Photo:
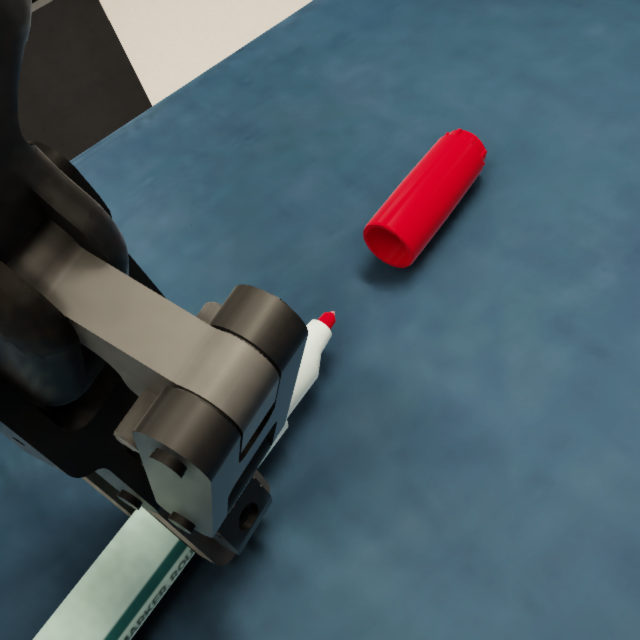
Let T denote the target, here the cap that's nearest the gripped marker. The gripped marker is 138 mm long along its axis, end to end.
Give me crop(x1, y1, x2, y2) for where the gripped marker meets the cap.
crop(270, 190, 480, 400)
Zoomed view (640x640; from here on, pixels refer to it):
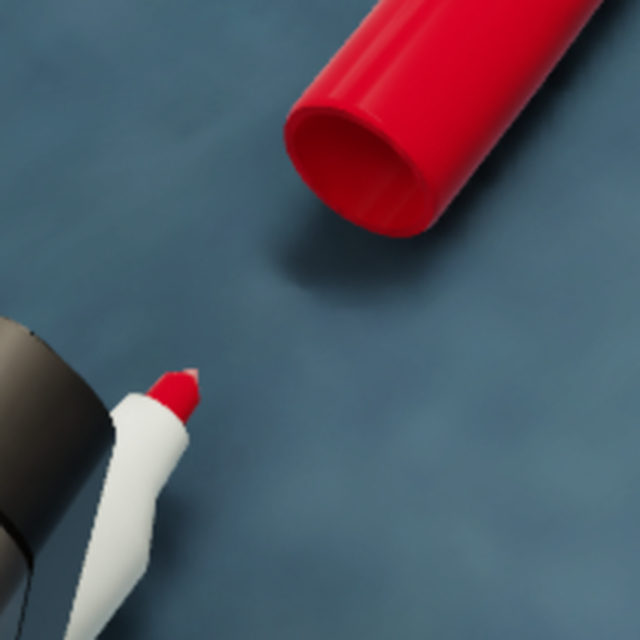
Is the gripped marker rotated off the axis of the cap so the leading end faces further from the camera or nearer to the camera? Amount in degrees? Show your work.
Leading end at [196, 369]
10 mm back along its center line: [133, 450]
If it were straight, that would be at [131, 450]
The difference has a component of 1.3 px nearer to the camera
At about 4.73 px/mm, that's 1.3 / 4.73 = 0.3 mm
Its rear end leans asin(0.3 / 10) = 2° that way, so its leading end points further from the camera
Answer: 2 degrees further
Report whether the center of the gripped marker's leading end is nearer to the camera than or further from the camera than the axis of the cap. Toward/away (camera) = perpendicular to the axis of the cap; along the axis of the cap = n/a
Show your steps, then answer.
Leading end at [196, 369], cap at [357, 172]
Gap along the axis ≈ 27.3 mm
Pushed straight in, it lands at [362, 161]
Its miss has a component of 11.5 px nearer to the camera
Scale that way ≈ 5.69 px/mm
Offset = 11.5 / 5.69 = 2.0 mm
Answer: Nearer
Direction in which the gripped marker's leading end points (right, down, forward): [0.55, -0.71, 0.45]
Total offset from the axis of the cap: 2.0 mm
